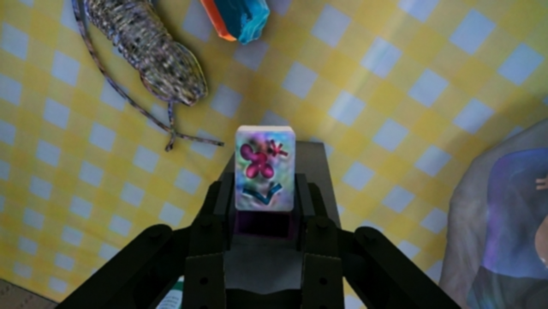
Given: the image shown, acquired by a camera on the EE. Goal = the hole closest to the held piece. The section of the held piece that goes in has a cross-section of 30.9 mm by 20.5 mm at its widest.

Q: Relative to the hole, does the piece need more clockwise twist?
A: Yes.
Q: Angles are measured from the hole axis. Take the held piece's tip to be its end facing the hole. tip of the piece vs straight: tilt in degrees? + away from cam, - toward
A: -10°
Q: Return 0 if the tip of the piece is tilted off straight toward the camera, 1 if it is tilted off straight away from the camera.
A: 0
